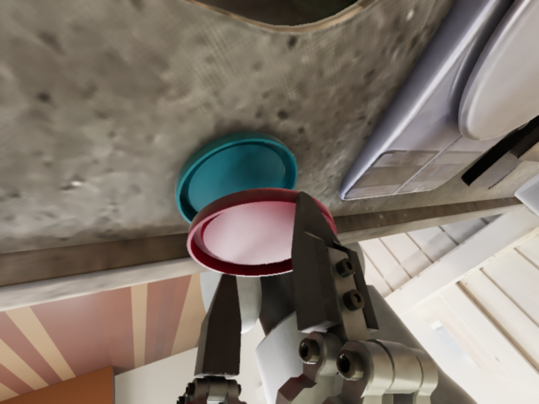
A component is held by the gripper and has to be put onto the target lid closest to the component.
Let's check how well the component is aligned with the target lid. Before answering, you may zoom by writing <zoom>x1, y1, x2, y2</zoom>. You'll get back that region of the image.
<zoom>80, 60, 380, 360</zoom>
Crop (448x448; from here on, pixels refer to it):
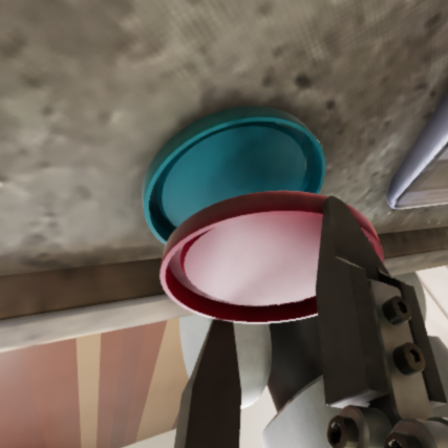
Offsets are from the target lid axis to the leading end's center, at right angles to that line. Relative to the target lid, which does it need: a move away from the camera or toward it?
toward
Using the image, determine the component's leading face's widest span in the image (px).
214 px
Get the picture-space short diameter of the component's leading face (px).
115 px
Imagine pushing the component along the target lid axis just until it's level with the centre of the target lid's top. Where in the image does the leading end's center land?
[244, 199]
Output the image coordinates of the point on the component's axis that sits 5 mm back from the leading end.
[273, 270]
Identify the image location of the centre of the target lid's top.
[242, 197]
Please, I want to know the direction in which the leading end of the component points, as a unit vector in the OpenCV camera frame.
[-0.09, -0.78, 0.62]
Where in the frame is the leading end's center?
[272, 259]
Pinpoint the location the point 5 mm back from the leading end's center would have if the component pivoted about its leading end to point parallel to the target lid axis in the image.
[277, 269]
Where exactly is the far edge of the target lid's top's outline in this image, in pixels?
[264, 243]
